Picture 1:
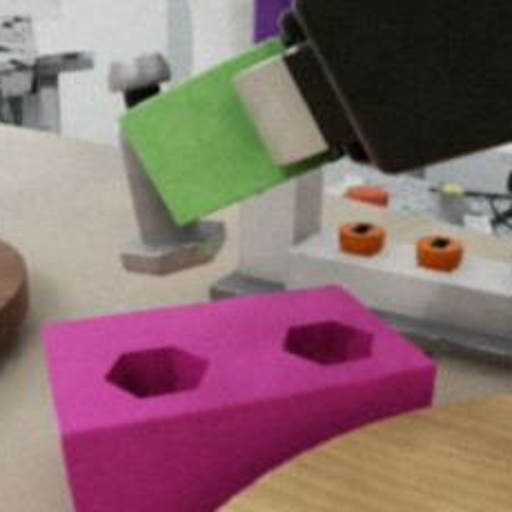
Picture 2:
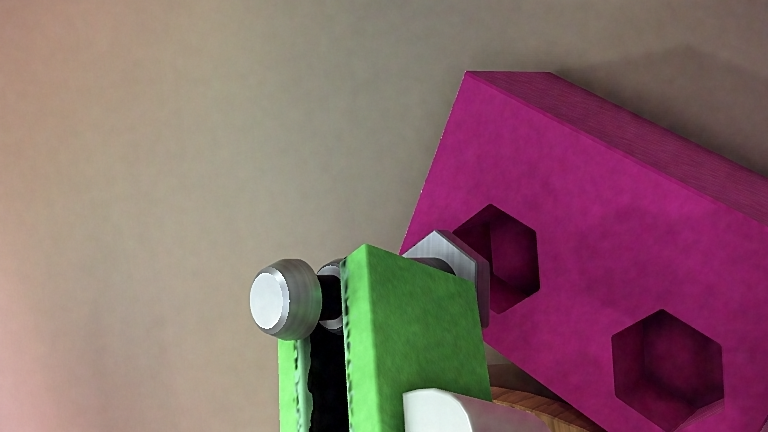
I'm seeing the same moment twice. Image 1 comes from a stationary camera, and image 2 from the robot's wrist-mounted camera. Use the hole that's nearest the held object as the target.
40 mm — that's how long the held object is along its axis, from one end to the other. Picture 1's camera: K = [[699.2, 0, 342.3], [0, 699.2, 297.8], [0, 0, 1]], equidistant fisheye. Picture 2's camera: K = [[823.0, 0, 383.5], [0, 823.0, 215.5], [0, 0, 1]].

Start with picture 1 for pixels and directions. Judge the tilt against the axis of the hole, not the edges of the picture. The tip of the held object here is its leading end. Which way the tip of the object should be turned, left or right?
It should be turned to the left.
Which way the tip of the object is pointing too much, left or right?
It points too much to the right.
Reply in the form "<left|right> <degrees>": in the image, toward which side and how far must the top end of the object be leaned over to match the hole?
right 11
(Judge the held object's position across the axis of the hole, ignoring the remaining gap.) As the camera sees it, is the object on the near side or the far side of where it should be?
the far side
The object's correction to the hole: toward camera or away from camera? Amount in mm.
Toward camera, 2.5 mm.
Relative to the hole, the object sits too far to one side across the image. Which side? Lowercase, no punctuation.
right
